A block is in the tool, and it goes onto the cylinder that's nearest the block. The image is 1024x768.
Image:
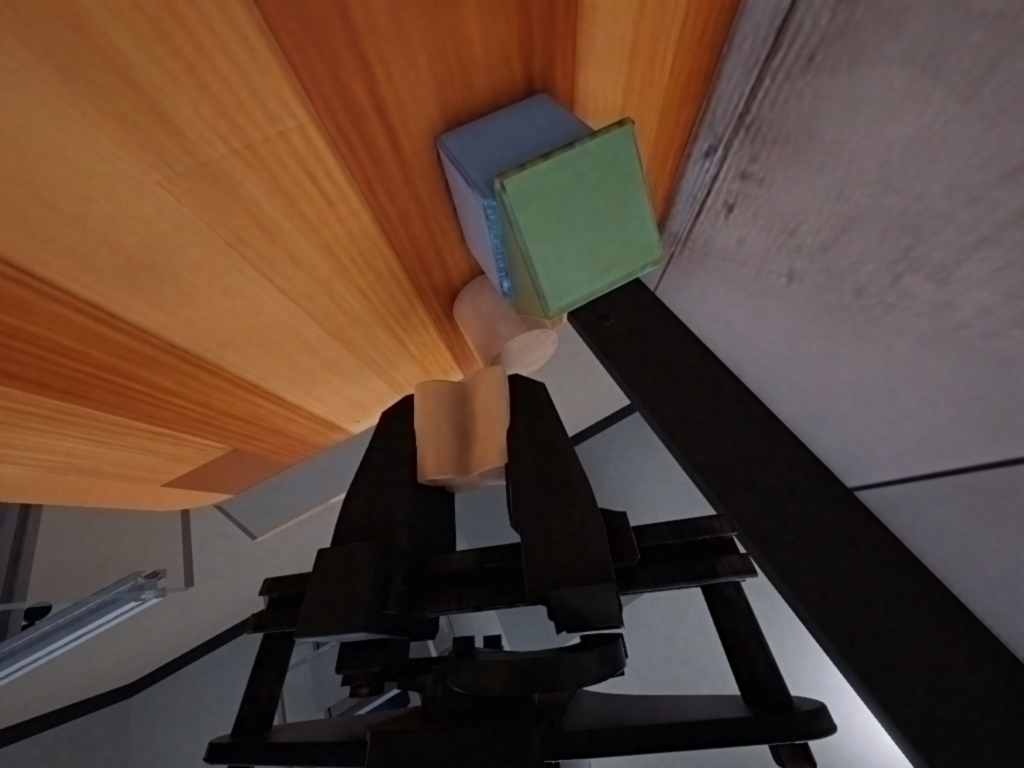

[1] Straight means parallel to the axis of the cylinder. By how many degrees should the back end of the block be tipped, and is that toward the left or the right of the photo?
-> 20°, toward the right.

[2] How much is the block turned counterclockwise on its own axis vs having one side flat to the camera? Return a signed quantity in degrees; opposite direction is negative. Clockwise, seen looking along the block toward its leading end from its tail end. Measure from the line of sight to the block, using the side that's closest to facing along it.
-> +18

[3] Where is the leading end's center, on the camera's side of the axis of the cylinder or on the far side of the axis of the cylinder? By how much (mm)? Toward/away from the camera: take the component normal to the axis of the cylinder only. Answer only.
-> 18 mm to the camera's side

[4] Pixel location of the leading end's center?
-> [472, 392]

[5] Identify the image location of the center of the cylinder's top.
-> [523, 358]

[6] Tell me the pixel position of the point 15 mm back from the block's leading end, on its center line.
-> [476, 442]

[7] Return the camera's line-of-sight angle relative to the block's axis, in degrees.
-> 64

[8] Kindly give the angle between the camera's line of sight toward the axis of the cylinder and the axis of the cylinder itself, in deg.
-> 62

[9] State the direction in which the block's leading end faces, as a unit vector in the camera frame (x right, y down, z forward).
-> [-0.12, -0.88, 0.45]

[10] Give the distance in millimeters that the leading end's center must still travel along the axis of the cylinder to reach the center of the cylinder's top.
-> 11 mm

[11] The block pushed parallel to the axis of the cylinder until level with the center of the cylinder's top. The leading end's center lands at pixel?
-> [458, 364]
